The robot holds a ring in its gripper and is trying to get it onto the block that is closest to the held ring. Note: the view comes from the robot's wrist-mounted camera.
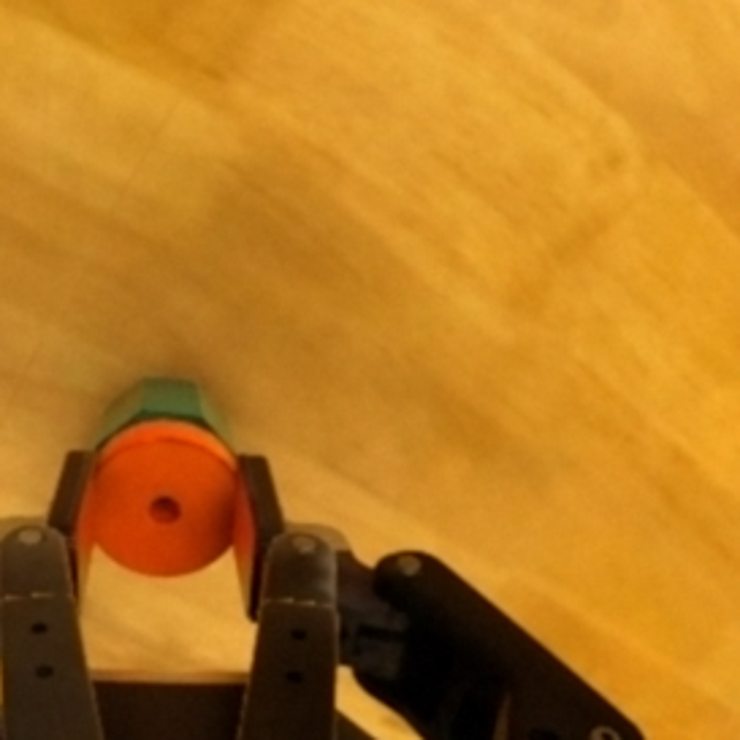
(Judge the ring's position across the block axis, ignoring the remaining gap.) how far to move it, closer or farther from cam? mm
farther, 2.5 mm

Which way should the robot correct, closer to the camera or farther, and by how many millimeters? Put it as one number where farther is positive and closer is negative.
+2.5 mm

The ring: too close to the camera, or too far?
Too close

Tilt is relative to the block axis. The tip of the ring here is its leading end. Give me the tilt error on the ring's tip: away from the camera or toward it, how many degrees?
Toward the camera, 5°
